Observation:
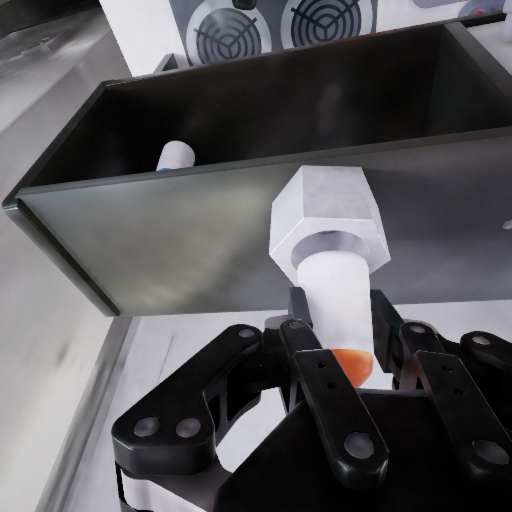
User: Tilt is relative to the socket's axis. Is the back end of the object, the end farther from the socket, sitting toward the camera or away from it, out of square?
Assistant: Away from it

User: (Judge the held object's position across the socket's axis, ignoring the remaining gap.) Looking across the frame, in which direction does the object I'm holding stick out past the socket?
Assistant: To the right.

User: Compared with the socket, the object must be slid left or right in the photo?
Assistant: Left
